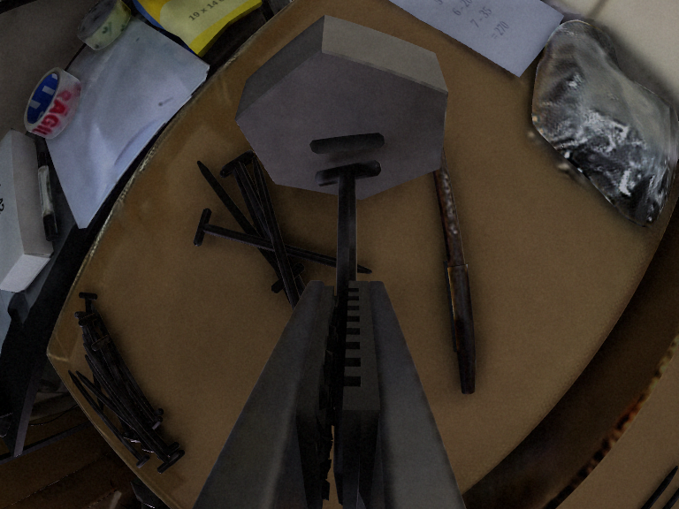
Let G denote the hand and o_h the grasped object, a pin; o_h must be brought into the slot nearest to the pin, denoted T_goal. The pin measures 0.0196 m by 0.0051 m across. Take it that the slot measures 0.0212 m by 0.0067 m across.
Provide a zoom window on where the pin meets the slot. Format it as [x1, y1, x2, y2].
[190, 20, 500, 330]
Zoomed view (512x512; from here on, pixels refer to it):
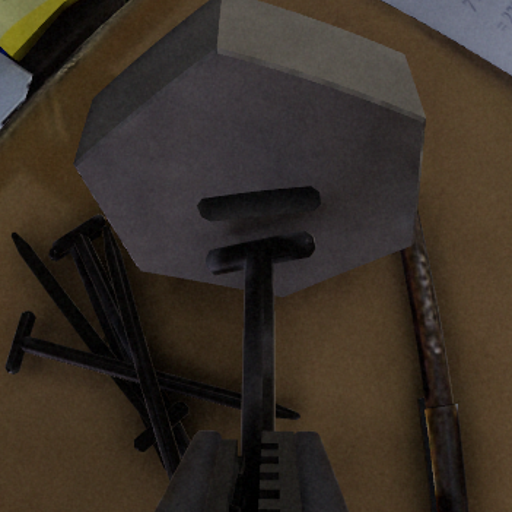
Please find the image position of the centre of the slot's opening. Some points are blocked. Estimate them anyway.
[258, 204]
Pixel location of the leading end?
[259, 242]
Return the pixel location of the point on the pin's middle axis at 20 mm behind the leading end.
[258, 345]
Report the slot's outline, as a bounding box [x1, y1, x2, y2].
[196, 186, 320, 220]
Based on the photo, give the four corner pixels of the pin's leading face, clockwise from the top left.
[203, 246], [310, 223], [317, 238], [213, 259]
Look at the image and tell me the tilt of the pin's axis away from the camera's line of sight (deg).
54
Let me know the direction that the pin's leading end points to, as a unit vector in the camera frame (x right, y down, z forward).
[0.02, -0.94, 0.35]
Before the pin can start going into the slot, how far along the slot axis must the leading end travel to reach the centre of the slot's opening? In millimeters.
5 mm
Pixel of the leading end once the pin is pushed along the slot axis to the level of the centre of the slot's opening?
[259, 221]
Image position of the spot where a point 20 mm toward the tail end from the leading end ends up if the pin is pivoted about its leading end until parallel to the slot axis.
[259, 344]
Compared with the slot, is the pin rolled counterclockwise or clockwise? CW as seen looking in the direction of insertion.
Counterclockwise
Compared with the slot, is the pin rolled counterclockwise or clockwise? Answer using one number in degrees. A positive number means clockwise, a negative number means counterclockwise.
-11
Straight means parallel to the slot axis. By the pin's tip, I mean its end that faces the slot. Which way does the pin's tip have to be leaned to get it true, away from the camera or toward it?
Away
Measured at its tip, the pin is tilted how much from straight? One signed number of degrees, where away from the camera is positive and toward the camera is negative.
-2°
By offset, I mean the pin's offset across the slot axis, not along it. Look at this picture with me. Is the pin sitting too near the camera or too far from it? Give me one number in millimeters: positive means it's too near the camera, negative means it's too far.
-5 mm
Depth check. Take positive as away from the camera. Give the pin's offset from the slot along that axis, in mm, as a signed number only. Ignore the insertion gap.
+5
